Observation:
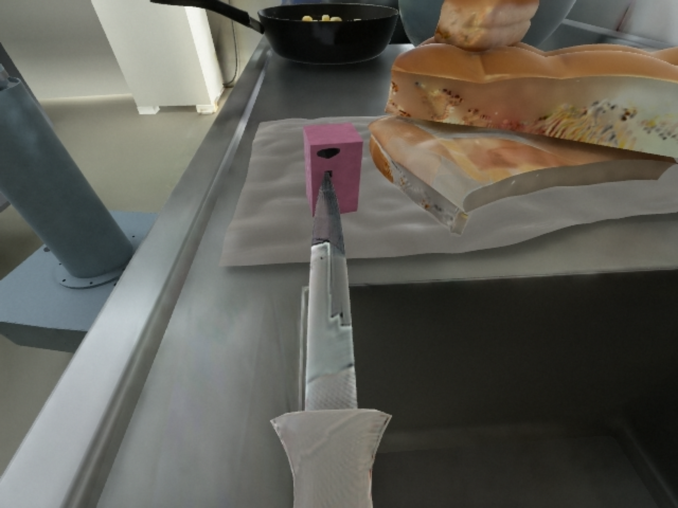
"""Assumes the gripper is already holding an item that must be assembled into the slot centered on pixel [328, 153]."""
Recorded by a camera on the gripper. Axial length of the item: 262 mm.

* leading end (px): (326, 173)
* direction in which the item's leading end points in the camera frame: [-0.04, -0.78, 0.63]
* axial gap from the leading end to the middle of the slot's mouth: 18.5 mm
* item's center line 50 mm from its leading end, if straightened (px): (345, 220)
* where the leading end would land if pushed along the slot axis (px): (321, 159)
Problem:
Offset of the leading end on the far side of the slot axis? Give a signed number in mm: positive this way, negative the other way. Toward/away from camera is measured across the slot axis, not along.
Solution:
2.0
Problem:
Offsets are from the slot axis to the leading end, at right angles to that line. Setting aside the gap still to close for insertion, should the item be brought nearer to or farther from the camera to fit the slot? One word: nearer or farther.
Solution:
nearer
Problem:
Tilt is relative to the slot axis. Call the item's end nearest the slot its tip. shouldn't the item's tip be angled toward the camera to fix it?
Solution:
no
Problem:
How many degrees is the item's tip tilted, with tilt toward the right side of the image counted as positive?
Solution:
12.2°
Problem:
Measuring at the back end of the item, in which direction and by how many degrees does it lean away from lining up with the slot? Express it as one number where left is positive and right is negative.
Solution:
+12.2°
